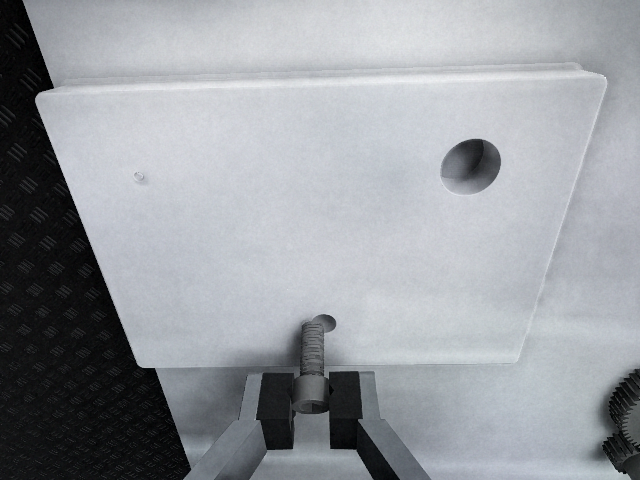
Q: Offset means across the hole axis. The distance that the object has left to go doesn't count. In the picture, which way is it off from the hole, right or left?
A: left
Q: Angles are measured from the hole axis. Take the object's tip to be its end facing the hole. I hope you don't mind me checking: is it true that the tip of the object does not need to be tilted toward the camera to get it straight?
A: Yes
